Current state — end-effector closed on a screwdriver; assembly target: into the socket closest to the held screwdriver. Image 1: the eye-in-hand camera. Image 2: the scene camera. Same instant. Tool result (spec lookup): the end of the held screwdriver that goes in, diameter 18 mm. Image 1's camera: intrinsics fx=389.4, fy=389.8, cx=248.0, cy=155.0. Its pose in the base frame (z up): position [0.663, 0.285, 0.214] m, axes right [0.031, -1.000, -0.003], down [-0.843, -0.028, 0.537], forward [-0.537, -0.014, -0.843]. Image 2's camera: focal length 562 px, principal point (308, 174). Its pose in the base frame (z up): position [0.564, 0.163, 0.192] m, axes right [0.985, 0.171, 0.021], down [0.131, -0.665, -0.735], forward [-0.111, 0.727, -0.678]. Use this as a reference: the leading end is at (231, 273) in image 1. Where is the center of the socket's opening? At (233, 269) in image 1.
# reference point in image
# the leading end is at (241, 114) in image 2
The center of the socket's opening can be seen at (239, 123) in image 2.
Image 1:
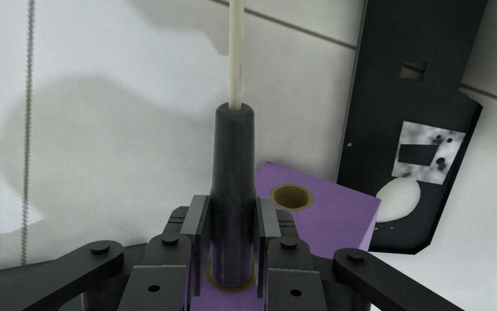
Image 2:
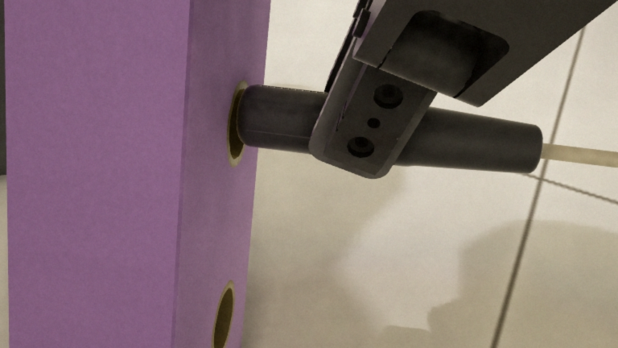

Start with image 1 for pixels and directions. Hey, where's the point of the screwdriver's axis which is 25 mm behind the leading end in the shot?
(232, 232)

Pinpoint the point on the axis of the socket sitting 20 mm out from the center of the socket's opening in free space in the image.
(233, 237)

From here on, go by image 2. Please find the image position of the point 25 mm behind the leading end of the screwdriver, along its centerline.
(327, 124)

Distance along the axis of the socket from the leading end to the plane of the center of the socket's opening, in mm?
1 mm

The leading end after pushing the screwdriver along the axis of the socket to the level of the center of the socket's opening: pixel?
(239, 113)

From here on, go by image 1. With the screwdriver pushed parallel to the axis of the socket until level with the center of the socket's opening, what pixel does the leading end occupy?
(231, 274)
